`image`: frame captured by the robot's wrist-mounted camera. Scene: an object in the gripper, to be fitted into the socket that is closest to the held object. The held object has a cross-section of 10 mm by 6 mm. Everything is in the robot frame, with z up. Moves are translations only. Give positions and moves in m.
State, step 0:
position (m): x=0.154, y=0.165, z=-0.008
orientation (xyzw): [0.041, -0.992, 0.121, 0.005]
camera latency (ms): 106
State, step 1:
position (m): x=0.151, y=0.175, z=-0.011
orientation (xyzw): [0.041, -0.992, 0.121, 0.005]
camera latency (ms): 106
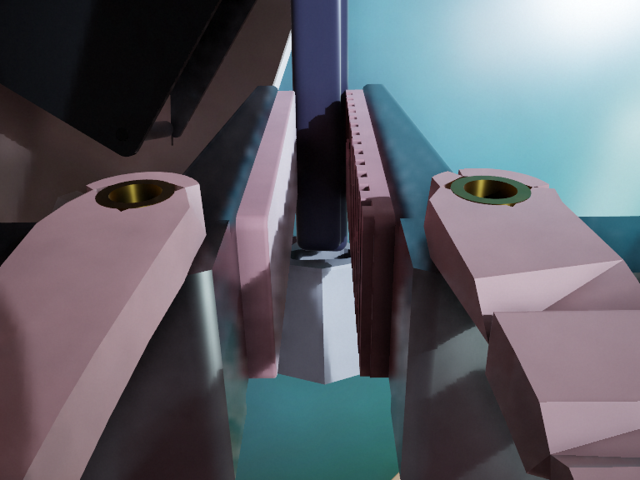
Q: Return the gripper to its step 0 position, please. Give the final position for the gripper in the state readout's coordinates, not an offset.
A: x=0.154, y=0.165, z=-0.008
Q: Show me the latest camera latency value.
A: 106 ms
